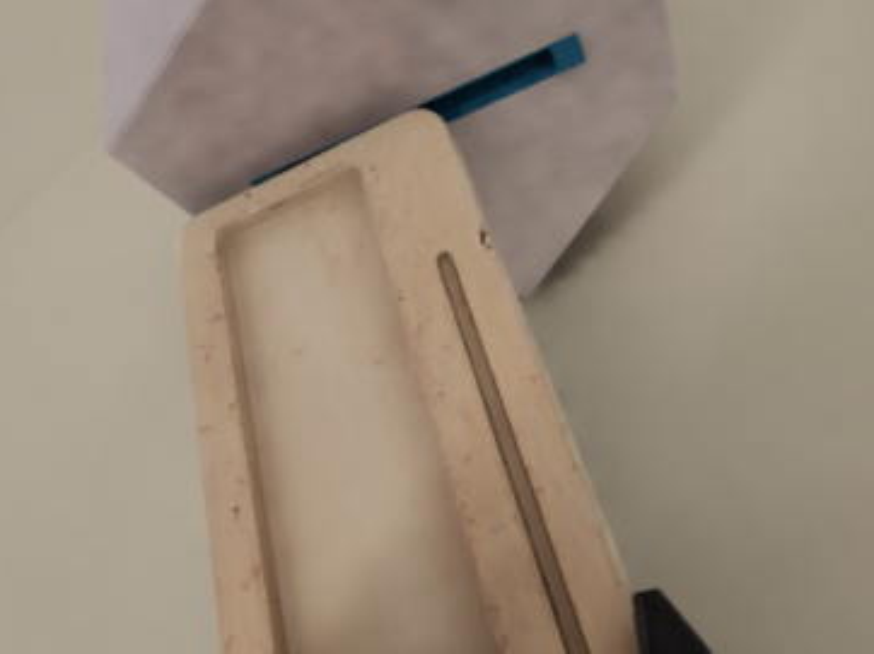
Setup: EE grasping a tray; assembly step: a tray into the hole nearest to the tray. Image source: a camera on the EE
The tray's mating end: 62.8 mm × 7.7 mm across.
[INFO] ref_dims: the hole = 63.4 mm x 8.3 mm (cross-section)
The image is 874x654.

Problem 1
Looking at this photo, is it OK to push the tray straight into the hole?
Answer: Not yet. Shift the tray 24 mm right and 1 mm closer to the camera. Then push it straight in.
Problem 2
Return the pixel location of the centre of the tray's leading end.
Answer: (305, 173)
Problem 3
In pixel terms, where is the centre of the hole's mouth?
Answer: (411, 124)
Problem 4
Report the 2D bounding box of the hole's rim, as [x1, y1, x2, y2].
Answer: [272, 46, 559, 191]
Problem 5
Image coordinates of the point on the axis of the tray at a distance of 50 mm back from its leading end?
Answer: (359, 398)
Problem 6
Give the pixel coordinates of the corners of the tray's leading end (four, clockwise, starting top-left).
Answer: (183, 220), (421, 103), (434, 122), (203, 234)
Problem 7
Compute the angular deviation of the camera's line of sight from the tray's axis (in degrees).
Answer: 54 deg
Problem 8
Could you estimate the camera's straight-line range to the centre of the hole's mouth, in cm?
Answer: 16.3 cm
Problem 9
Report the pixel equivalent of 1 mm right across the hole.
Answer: 4.8
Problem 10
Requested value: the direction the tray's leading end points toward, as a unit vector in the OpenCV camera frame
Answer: [-0.21, -0.80, 0.56]
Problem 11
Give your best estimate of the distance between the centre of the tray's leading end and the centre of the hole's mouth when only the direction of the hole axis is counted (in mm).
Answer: 4 mm
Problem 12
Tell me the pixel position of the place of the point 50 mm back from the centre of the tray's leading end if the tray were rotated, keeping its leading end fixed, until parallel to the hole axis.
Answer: (351, 399)
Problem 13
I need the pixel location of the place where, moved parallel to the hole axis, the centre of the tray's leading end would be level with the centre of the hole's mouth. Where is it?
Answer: (302, 157)
